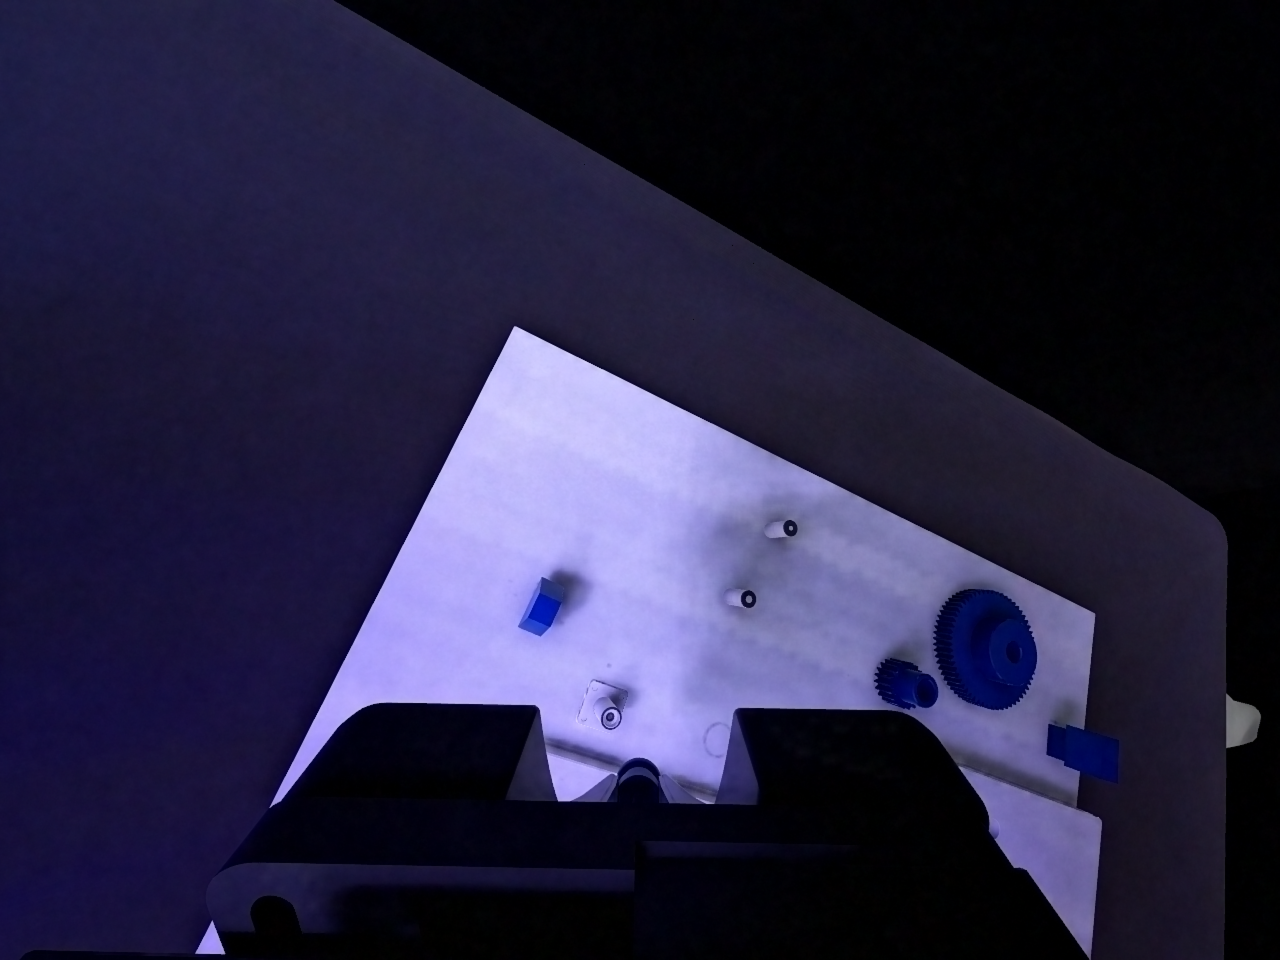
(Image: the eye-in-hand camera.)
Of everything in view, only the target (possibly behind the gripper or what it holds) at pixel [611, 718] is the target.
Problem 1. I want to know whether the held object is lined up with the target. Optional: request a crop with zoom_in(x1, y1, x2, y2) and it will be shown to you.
zoom_in(540, 680, 700, 840)
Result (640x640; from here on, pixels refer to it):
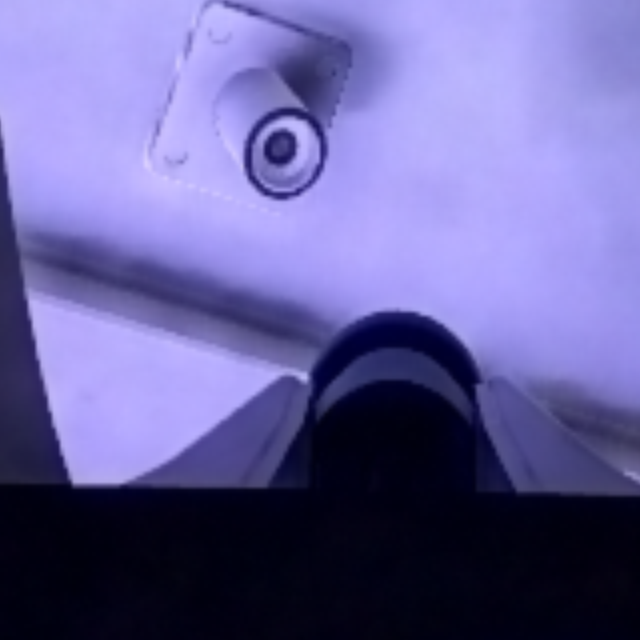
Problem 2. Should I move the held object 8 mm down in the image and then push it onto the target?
No. That move goes the wrong way. Swing the held object's tail end 17° right and 4° down in the image, pivoting on its leading end. Shift the held object 8 mm up in the image. Then push it straight on.
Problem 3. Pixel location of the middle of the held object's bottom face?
x=395, y=410
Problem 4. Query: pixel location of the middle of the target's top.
x=286, y=154
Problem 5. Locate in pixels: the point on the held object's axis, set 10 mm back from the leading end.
x=396, y=462
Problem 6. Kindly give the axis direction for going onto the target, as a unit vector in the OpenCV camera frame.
[-0.29, 0.16, 0.94]
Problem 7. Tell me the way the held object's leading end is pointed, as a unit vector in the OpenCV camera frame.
[-0.01, 0.24, 0.97]
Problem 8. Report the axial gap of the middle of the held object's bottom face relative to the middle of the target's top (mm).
37
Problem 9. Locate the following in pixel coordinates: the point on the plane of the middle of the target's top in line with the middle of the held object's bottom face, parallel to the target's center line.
x=286, y=243
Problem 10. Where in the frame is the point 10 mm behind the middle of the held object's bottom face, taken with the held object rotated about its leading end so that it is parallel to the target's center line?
x=434, y=470
